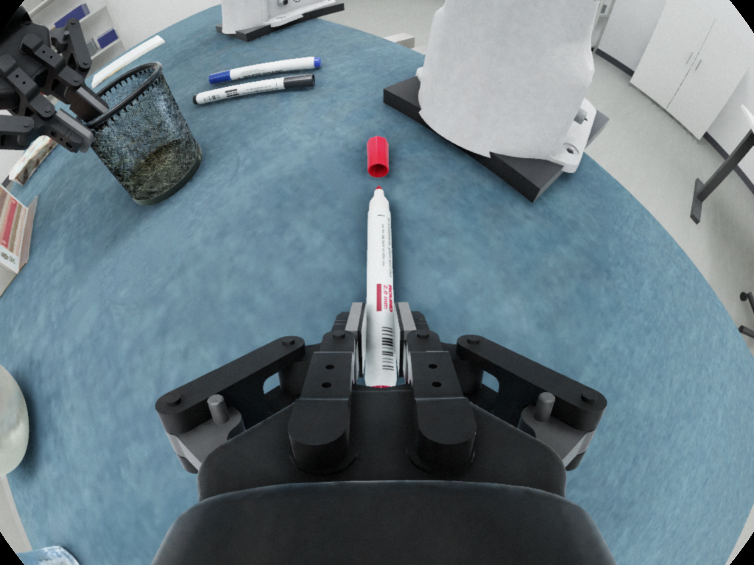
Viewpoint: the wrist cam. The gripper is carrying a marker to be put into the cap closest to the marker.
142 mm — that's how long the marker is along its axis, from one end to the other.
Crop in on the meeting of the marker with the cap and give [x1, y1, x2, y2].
[330, 130, 430, 230]
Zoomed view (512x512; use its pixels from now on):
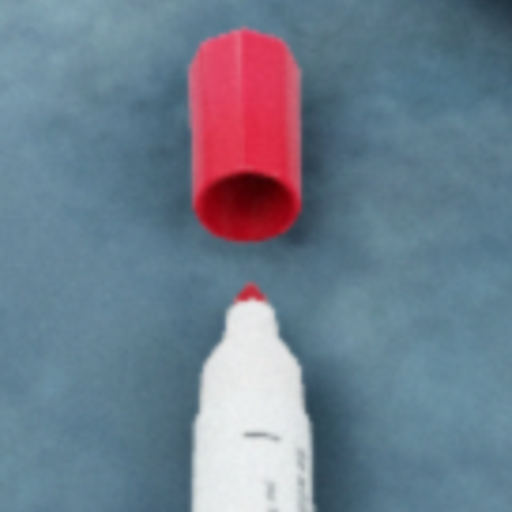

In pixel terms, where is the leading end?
(250, 287)

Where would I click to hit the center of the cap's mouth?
(247, 207)

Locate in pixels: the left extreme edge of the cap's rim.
(200, 208)

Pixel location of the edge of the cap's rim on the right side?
(294, 205)

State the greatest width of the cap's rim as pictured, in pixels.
93 px

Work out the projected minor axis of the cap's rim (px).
65 px

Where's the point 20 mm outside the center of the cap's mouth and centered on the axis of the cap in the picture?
(250, 308)

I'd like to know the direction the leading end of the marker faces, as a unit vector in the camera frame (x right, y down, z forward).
[0.00, -0.87, 0.49]

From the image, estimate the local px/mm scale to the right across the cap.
7.0

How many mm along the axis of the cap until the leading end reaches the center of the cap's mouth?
16.1 mm

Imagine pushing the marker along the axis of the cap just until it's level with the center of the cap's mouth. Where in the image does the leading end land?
(248, 206)

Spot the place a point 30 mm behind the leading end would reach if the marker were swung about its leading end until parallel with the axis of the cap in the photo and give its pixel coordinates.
(255, 461)

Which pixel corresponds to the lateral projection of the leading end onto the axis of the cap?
(249, 287)

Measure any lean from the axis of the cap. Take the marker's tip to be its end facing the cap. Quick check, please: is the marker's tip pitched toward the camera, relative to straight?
No

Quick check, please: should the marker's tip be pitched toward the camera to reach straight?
Yes

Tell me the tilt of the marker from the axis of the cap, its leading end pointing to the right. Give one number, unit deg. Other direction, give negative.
1

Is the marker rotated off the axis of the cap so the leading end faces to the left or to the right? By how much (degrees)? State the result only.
Right, 1°

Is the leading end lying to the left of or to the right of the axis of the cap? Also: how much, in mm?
Right, 0.1 mm

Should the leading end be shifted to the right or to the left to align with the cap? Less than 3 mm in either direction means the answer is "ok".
ok

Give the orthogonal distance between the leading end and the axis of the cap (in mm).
0.1 mm
